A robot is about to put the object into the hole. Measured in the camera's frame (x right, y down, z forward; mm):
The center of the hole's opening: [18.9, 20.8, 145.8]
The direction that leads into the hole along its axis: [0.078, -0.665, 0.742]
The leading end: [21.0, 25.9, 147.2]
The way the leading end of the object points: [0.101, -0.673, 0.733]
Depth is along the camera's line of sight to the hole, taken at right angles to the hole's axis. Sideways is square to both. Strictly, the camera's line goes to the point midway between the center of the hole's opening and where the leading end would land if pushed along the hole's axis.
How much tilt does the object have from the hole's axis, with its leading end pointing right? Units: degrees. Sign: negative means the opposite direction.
1
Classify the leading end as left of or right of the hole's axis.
right
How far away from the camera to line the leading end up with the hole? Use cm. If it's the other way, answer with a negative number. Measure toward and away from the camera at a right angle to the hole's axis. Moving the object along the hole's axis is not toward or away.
-0.50
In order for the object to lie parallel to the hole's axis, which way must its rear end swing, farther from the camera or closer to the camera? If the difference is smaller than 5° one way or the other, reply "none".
none
